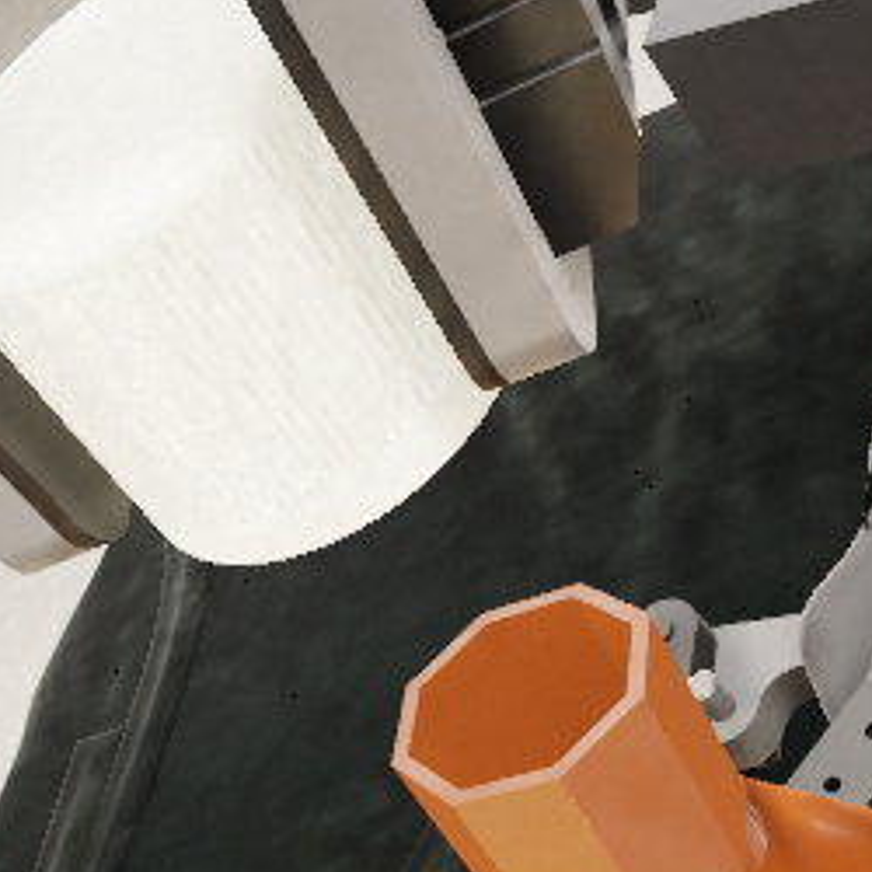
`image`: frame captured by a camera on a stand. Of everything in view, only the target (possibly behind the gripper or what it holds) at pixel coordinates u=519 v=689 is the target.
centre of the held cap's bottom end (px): x=326, y=396
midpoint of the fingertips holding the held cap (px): x=252, y=308
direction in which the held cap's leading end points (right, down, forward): [0.49, 0.50, 0.71]
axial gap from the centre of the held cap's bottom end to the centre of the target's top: 30.2 mm
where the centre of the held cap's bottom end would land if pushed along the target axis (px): x=516, y=692
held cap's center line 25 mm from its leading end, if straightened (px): x=115, y=69

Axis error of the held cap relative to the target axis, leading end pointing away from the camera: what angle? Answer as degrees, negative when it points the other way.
8

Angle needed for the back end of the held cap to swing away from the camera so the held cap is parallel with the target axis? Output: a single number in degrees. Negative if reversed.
8

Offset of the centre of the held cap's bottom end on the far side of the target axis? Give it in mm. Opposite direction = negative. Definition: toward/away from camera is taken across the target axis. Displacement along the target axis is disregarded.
-0.1
